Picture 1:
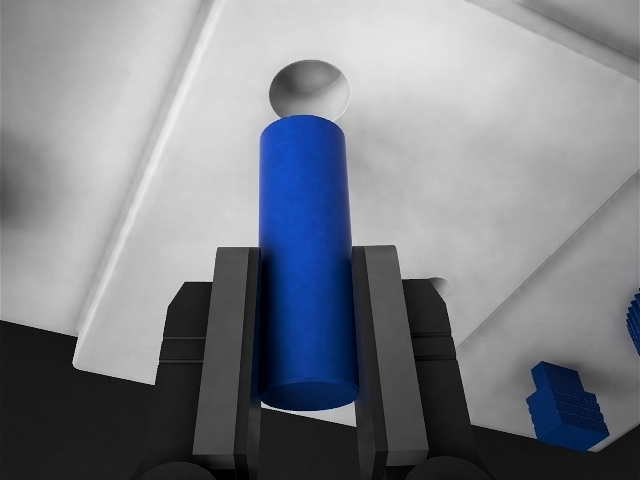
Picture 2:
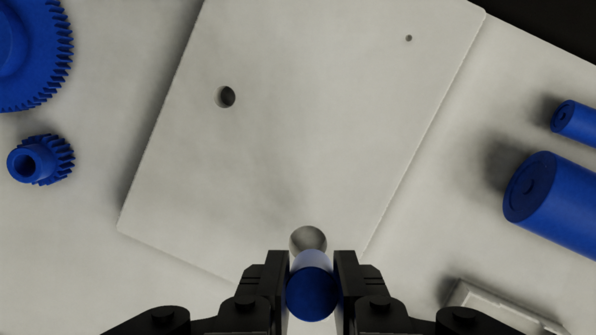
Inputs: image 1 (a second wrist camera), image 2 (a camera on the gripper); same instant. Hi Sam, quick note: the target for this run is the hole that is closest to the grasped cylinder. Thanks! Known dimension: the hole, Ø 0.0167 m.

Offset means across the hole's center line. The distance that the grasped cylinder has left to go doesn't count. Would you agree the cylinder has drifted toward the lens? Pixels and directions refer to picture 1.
Yes

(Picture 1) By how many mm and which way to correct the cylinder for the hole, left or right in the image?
2 mm right

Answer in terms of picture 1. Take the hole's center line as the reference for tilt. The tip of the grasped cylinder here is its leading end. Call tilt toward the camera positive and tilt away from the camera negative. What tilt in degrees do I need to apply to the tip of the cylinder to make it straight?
-14°

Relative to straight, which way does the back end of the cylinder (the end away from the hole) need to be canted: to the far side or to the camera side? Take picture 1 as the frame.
Camera side

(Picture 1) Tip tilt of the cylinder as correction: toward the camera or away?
As correction, the tip should be tilted 14° away from the camera.
